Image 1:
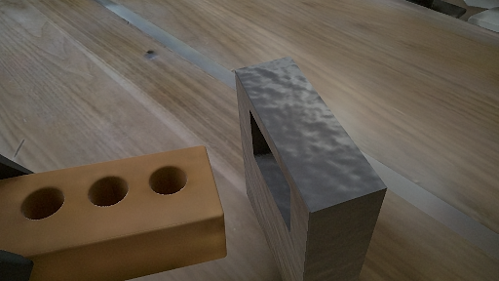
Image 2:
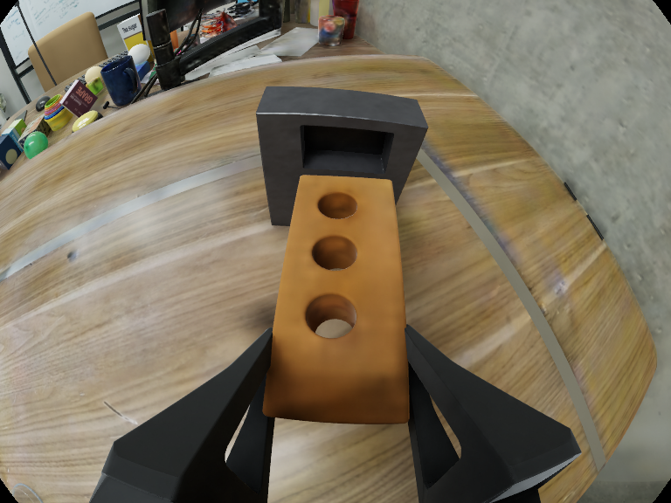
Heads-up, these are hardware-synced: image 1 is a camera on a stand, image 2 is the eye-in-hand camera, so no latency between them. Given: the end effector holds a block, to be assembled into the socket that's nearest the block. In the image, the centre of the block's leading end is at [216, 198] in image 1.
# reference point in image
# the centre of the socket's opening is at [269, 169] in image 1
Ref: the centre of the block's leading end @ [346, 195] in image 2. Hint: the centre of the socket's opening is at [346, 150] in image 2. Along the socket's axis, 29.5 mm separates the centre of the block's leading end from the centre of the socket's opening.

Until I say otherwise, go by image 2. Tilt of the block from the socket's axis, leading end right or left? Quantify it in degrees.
right, 3°
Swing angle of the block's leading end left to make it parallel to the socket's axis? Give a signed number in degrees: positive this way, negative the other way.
3
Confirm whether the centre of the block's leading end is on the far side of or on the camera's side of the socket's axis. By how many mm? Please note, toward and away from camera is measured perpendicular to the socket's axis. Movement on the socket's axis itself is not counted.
far side, 9 mm
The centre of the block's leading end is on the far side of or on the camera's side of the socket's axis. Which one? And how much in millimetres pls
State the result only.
far side, 9 mm
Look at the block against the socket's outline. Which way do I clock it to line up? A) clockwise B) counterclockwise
A
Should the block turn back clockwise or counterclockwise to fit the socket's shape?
clockwise
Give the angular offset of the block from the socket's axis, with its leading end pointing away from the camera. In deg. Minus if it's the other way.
5
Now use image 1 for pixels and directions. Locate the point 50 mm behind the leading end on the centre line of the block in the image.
[114, 217]
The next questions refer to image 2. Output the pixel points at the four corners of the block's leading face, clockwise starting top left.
[300, 173], [395, 179], [386, 215], [304, 210]
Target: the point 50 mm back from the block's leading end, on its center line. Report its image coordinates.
[343, 270]
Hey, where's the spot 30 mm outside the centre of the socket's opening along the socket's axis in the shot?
[347, 185]
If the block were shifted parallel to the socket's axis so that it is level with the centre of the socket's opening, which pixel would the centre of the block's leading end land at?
[345, 161]
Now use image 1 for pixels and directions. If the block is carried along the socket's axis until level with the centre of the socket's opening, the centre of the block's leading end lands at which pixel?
[270, 181]
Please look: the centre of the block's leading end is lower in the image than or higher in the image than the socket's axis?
lower
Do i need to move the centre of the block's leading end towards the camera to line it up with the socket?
yes
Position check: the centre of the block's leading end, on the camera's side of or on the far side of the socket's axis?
far side
